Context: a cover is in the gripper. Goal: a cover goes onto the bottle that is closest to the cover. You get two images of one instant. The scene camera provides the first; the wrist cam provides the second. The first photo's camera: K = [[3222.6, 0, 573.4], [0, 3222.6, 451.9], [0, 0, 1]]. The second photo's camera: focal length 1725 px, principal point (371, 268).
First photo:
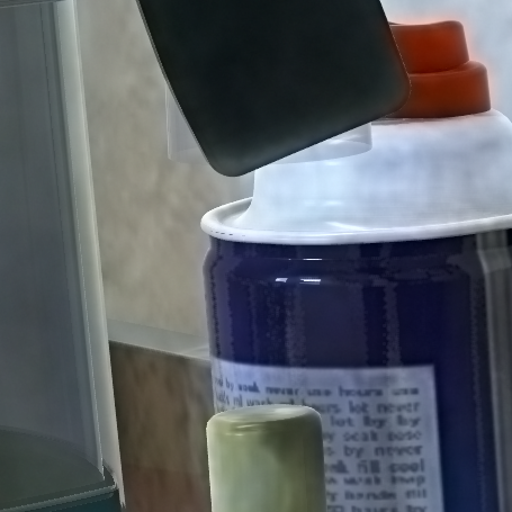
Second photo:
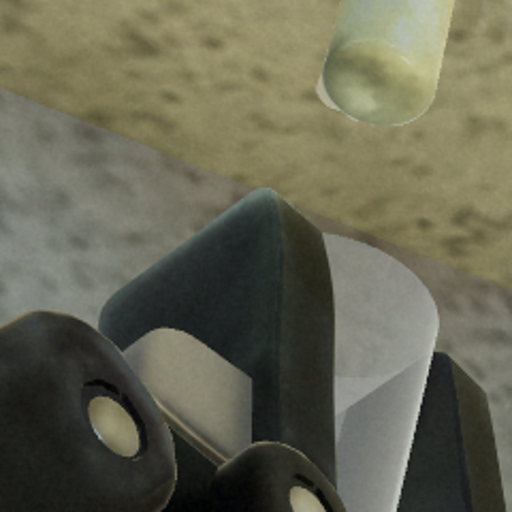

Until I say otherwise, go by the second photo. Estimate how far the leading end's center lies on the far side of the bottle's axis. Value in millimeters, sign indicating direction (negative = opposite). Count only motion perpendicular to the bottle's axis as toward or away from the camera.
4.3
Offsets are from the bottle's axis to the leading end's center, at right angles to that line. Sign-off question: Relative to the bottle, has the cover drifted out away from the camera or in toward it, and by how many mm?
Out away from the camera, 4.3 mm
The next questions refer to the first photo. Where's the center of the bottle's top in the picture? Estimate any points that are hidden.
(263, 413)
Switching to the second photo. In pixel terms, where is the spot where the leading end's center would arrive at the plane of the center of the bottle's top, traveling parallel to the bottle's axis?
(374, 119)
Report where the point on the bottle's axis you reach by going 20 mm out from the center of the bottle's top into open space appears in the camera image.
(343, 227)
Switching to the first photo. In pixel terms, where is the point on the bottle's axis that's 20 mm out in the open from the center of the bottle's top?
(248, 222)
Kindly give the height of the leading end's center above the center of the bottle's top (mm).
26.7 mm
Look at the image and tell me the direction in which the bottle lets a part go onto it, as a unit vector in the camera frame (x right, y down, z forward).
[0.06, 0.98, 0.20]
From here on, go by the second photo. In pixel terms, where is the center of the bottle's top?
(376, 89)
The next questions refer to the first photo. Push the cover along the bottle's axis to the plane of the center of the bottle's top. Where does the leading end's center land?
(289, 405)
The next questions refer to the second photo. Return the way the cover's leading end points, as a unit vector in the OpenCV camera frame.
[0.18, -0.74, 0.65]
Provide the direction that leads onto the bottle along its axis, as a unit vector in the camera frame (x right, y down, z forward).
[0.16, -0.74, 0.66]
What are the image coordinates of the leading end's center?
(329, 307)
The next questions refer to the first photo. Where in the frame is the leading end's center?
(270, 152)
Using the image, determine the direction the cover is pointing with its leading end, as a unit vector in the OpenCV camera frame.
[0.04, 0.98, 0.21]
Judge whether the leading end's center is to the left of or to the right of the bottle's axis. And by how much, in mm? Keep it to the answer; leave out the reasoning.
Right, 2.8 mm
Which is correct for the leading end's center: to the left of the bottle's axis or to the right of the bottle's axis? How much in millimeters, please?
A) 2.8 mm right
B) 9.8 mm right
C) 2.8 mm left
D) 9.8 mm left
A
